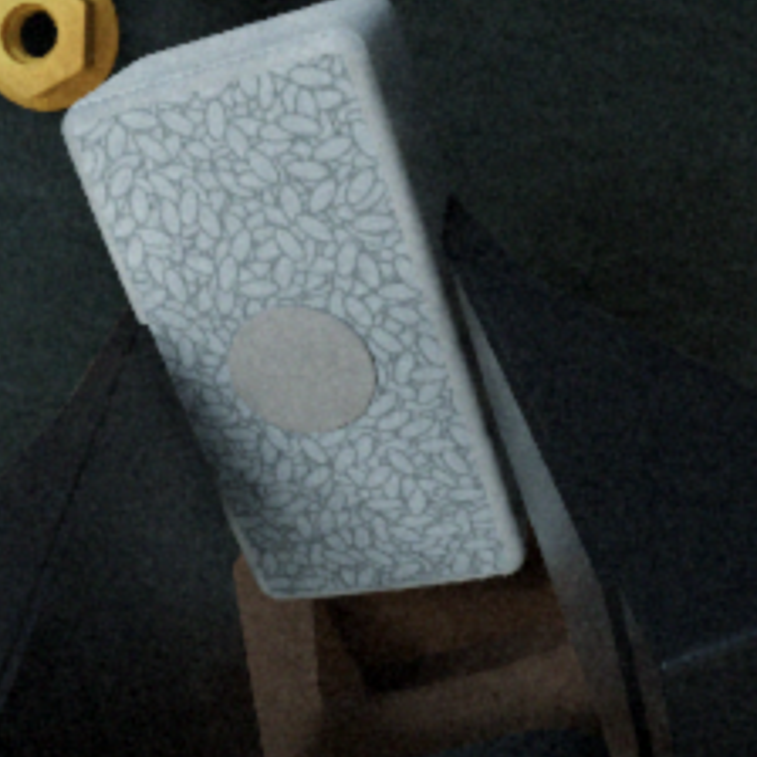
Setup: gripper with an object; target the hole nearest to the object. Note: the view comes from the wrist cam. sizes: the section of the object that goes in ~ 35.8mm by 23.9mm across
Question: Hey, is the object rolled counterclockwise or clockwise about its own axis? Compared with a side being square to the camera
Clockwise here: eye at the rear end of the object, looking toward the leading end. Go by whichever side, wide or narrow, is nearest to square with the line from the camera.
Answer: clockwise

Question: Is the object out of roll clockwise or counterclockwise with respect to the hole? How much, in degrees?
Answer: clockwise, 12°

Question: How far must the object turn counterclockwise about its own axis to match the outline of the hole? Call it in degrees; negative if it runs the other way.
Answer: 12

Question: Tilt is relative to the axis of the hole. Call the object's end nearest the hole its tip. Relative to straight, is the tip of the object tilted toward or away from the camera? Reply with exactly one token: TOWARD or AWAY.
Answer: TOWARD

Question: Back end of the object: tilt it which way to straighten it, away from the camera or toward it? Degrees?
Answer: Toward the camera, 14°

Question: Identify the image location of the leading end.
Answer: [405, 539]

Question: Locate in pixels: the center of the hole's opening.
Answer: [435, 611]

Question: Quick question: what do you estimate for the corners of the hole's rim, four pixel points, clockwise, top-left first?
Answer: [310, 574], [539, 517], [575, 647], [319, 706]

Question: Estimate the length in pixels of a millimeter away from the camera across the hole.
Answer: 5.4

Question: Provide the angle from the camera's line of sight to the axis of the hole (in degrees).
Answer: 34°

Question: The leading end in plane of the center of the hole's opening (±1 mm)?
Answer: no

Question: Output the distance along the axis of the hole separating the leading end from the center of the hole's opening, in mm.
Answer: 16.9 mm

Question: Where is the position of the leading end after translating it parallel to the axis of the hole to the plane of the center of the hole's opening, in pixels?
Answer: [431, 602]

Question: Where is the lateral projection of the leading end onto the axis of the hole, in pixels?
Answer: [409, 548]

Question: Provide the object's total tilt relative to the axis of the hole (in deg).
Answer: 14°
